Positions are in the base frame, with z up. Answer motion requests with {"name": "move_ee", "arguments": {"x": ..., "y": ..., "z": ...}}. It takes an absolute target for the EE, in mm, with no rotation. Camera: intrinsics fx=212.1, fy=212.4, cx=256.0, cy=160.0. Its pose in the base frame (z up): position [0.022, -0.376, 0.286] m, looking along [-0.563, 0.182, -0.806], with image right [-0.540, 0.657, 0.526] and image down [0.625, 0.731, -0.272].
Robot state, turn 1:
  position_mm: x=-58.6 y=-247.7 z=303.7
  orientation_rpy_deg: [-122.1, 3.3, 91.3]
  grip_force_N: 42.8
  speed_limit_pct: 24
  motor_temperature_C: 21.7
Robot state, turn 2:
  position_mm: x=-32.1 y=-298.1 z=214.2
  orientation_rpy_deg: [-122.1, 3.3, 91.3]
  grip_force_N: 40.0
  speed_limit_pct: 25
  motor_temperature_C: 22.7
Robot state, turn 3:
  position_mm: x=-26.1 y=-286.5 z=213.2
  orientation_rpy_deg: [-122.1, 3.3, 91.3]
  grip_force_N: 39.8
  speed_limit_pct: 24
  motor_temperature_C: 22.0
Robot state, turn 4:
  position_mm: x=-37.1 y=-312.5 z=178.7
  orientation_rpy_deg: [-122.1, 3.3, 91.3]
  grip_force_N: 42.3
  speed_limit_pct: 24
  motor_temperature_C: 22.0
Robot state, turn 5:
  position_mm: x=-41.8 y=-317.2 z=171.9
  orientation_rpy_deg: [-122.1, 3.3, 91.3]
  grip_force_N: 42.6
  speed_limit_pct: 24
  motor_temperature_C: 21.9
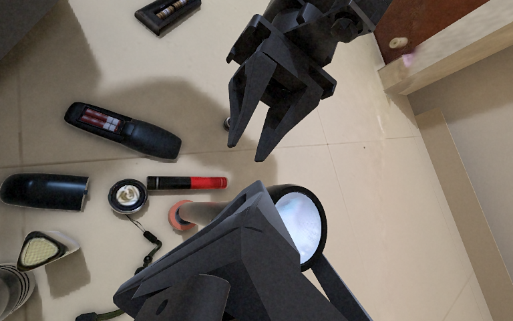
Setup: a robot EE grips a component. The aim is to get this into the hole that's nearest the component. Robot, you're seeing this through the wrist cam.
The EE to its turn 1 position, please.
{"name": "move_ee", "arguments": {"x": -58.6, "y": -247.7, "z": 303.7}}
